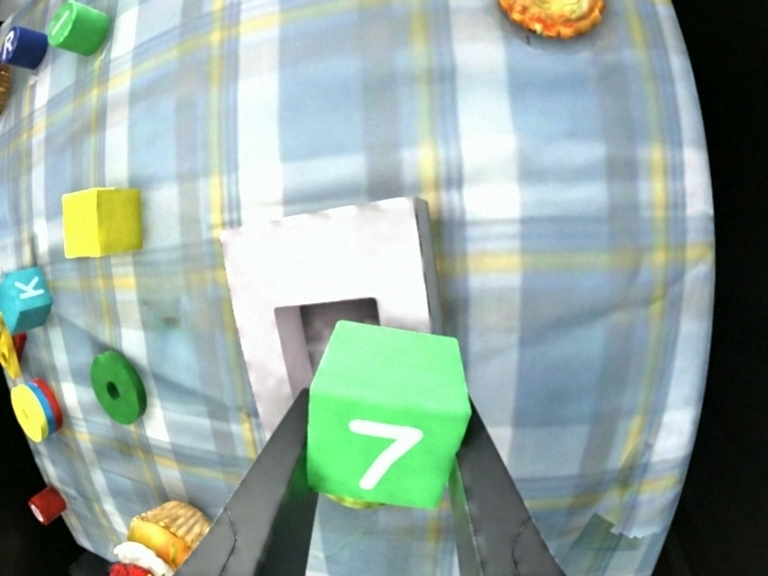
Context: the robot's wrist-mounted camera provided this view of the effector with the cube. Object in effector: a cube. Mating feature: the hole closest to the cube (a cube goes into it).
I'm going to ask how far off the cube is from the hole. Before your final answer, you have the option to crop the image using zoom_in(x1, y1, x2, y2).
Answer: zoom_in(180, 170, 580, 570)
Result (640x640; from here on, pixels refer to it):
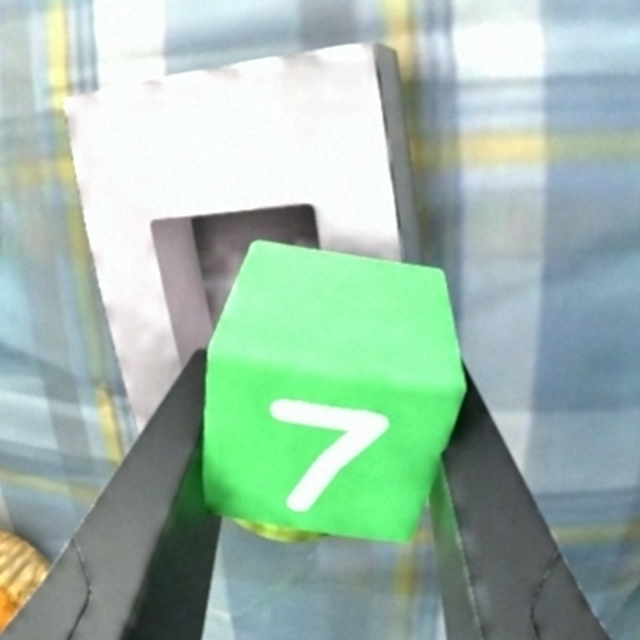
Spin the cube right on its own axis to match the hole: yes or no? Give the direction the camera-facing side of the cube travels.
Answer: no
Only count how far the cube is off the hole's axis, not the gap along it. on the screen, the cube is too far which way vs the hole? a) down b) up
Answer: a
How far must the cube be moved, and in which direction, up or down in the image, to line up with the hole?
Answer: 2.2 mm up
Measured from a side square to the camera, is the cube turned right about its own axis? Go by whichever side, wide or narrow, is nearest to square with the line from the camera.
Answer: yes
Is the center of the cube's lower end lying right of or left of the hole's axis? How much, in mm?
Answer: right, 18.5 mm
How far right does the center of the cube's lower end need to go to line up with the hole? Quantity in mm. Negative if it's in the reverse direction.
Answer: -18.5
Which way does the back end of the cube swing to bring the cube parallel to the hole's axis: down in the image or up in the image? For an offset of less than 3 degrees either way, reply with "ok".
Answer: up
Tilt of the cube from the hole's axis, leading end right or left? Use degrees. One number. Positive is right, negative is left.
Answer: -7
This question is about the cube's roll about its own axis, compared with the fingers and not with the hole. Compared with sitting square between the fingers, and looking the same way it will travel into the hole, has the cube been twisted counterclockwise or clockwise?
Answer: clockwise
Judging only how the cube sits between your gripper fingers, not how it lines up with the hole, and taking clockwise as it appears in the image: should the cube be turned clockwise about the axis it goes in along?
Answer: No
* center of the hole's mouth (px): (242, 296)
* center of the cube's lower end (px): (335, 333)
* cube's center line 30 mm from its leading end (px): (320, 462)
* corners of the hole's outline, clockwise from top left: (148, 219), (313, 202), (339, 371), (182, 375)
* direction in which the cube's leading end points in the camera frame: [0.07, -0.34, 0.94]
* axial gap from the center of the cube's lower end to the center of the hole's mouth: 8.2 mm
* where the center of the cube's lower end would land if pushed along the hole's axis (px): (343, 315)
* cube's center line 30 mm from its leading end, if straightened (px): (290, 429)
